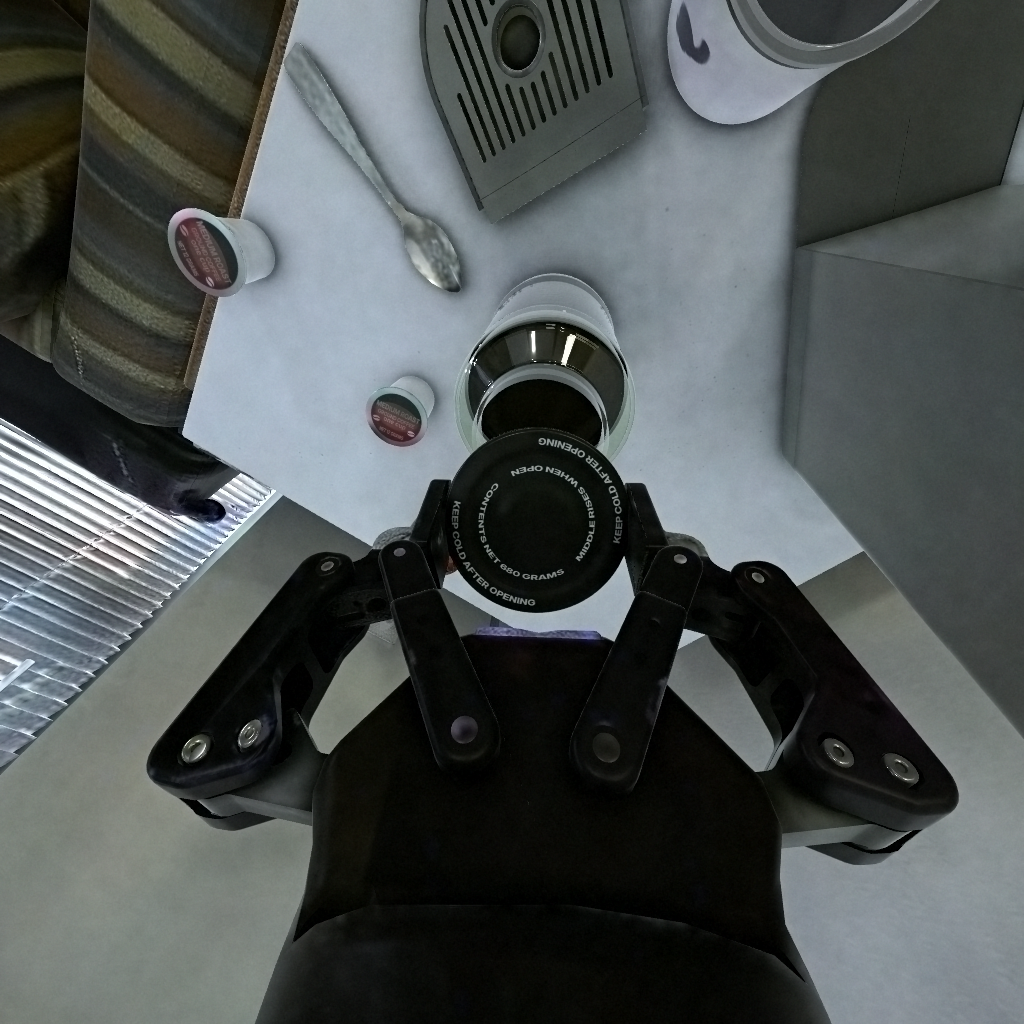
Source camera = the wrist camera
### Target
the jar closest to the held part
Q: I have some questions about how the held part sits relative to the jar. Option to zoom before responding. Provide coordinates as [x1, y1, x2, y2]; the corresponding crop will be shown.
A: [350, 300, 740, 690]
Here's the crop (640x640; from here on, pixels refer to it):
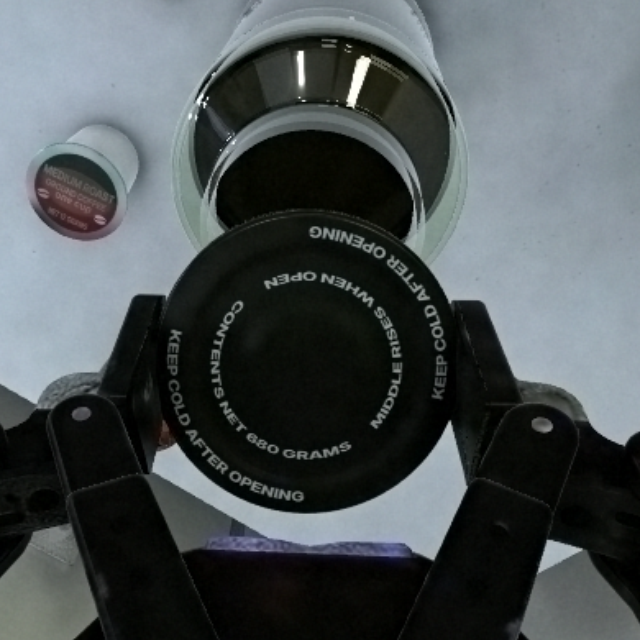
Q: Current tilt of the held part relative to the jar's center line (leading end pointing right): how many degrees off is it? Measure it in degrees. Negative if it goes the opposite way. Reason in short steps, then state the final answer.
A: Leading end at [305, 360]
10 mm back along its center line: [305, 368]
If it were straight, that would be at [302, 388]
The difference has a component of 1.3 px right
At about 4.69 px/mm, that's 1.3 / 4.69 = 0.3 mm
Its tail end leans asin(0.3 / 10) = 2° that way, so its leading end points left
Answer: -2
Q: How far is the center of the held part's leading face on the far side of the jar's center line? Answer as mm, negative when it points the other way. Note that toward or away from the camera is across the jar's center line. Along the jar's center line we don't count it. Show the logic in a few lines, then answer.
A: Leading end at [305, 360], jar at [310, 233]
Gap along the axis ≈ 42.2 mm
Pushed straight on, it lands at [313, 268]
Its miss has a component of 34.3 px farther from the camera
Scale that way ≈ 3.28 px/mm
Offset = 34.3 / 3.28 = 10.5 mm
Answer: 10.5
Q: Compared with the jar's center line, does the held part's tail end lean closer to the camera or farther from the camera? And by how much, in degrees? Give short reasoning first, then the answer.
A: If it were straight, the held part would be seen about 37° from end-on
It's seen about 10° from end-on
Its tail end leans 37 - 10 = 27° closer to the camera, so its leading end points farther from the camera
Answer: 27° closer
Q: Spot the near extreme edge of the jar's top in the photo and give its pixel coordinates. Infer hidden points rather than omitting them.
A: [322, 120]
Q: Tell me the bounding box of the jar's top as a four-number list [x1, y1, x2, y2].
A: [198, 119, 425, 327]
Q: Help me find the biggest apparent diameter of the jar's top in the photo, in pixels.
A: 228
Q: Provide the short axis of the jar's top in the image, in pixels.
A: 206
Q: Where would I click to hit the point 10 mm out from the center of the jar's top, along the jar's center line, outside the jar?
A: [308, 251]
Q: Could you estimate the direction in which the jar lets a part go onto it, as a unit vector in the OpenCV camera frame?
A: [0.10, -0.59, 0.80]
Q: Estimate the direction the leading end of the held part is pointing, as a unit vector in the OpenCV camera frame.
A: [0.04, -0.15, 0.99]
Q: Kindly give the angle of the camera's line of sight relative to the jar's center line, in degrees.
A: 27
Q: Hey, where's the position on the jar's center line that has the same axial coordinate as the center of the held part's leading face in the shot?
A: [300, 321]
